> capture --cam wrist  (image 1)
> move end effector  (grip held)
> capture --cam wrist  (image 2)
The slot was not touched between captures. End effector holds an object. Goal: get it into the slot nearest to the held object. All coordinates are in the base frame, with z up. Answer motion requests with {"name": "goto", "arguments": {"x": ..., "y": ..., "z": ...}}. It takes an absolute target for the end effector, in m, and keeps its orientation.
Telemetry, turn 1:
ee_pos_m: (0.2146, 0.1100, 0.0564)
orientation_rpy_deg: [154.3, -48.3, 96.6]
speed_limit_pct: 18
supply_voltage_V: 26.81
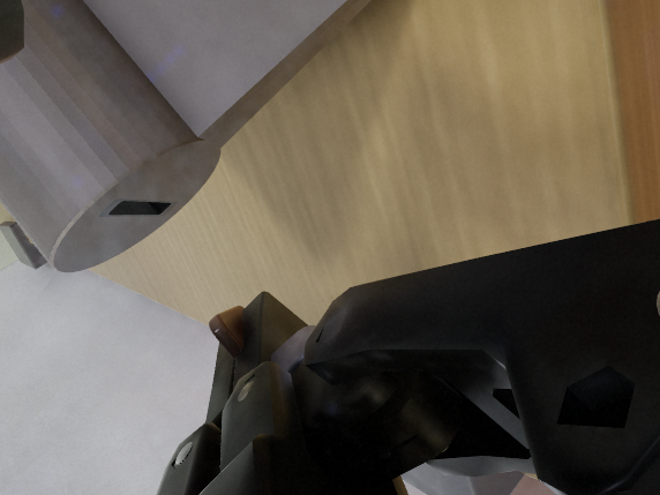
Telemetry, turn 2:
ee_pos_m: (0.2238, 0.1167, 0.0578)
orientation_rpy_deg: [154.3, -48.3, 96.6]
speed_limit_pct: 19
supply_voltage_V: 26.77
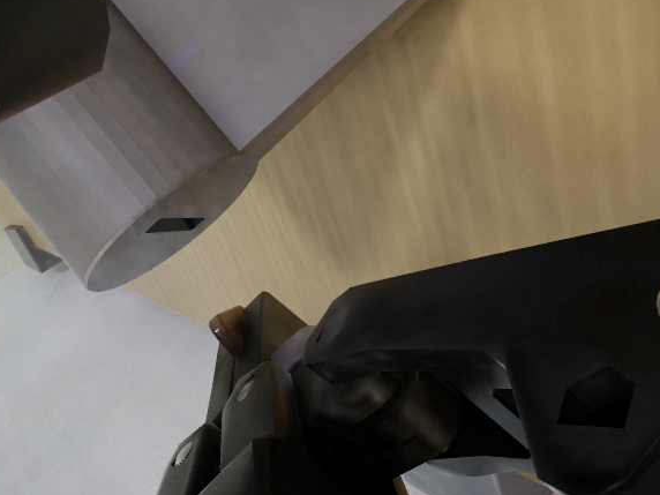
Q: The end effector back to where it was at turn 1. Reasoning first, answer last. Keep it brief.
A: Now at (0.2238, 0.1167, 0.0578)
Move by (-0.0092, -0.0067, -0.0014)
x: 0.2238 - 0.0092 = 0.2146
y: 0.1167 - 0.0067 = 0.1100
z: 0.0578 - 0.0014 = 0.0564
Answer: {"name": "goto", "arguments": {"x": 0.2146, "y": 0.1100, "z": 0.0564}}

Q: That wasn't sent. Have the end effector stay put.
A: {"name": "goto", "arguments": {"x": 0.2238, "y": 0.1167, "z": 0.0578}}
